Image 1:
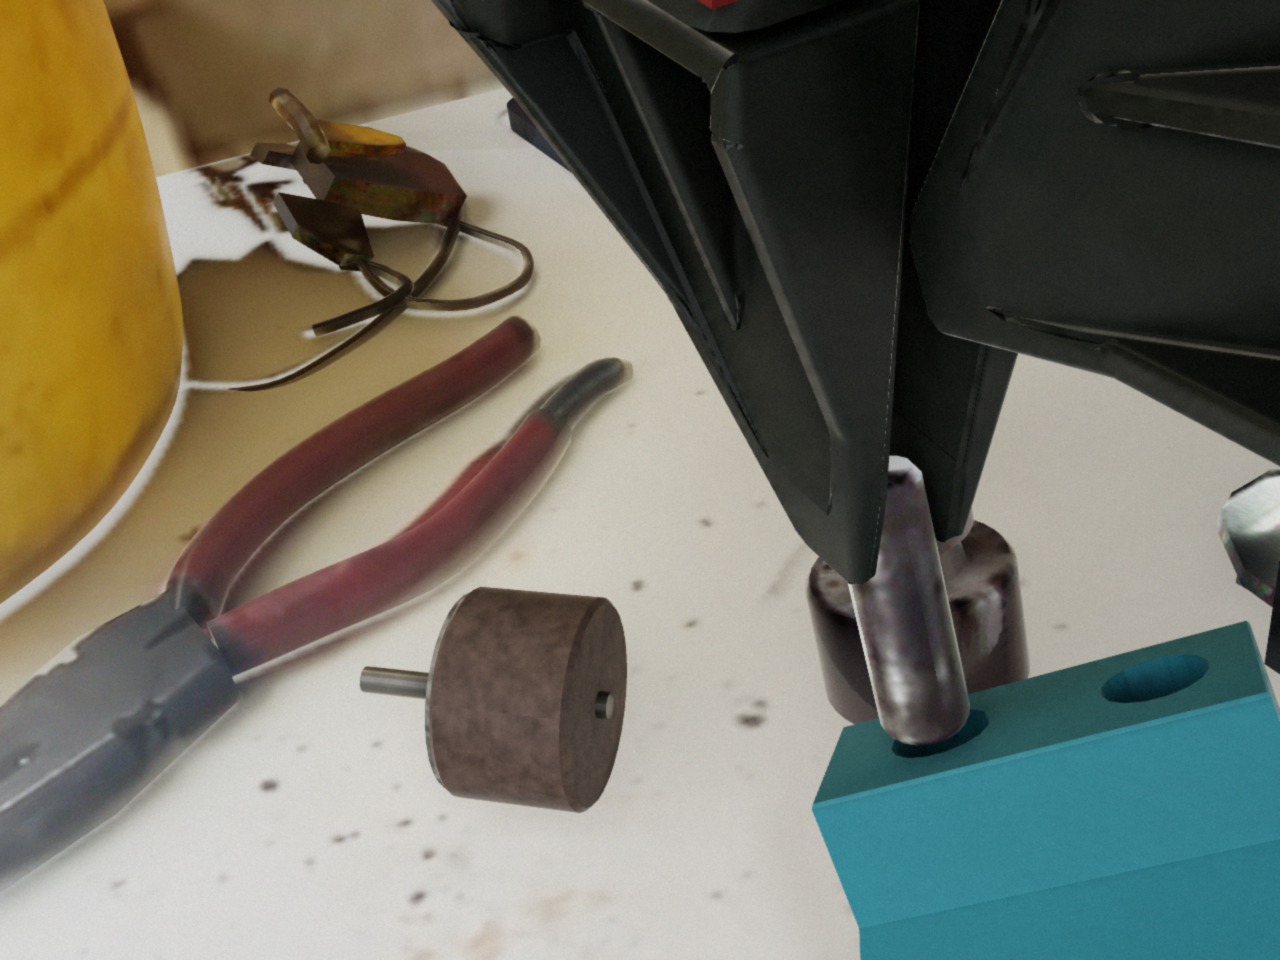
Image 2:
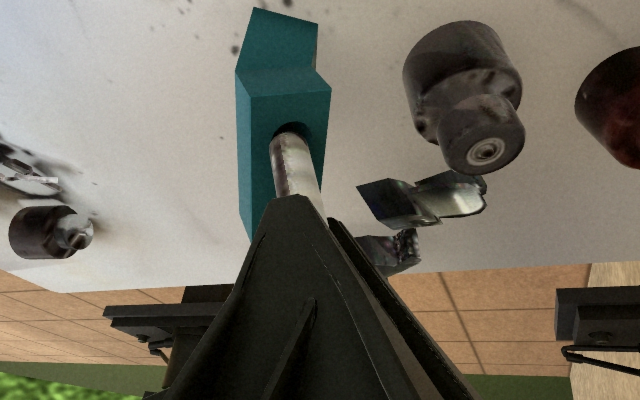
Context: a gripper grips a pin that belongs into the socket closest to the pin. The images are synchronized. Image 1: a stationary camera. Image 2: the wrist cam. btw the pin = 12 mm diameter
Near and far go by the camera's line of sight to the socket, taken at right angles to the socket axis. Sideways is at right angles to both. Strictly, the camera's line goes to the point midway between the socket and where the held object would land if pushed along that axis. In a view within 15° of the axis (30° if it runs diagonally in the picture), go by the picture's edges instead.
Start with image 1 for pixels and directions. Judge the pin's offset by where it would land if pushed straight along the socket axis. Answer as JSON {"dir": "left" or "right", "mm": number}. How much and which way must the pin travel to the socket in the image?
{"dir": "right", "mm": 1.2}
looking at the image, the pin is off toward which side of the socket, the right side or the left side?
the left side
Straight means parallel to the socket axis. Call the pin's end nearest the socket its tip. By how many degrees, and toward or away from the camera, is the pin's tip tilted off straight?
12 degrees, away from the camera.
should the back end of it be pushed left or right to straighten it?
left
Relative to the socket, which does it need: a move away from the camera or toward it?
away
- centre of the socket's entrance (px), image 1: (940, 733)
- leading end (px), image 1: (927, 723)
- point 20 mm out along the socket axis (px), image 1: (889, 600)
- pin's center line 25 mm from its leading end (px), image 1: (890, 560)
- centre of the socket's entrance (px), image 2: (291, 140)
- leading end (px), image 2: (287, 144)
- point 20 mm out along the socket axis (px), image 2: (314, 175)
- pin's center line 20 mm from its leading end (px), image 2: (297, 190)
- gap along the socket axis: 2.6 mm
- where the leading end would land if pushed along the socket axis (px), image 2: (285, 139)
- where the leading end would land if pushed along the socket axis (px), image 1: (933, 741)
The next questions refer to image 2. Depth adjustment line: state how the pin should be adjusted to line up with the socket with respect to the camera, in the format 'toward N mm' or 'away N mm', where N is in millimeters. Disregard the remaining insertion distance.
away 1.8 mm
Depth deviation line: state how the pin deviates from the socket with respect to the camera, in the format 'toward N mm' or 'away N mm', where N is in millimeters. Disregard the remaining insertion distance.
toward 1.8 mm
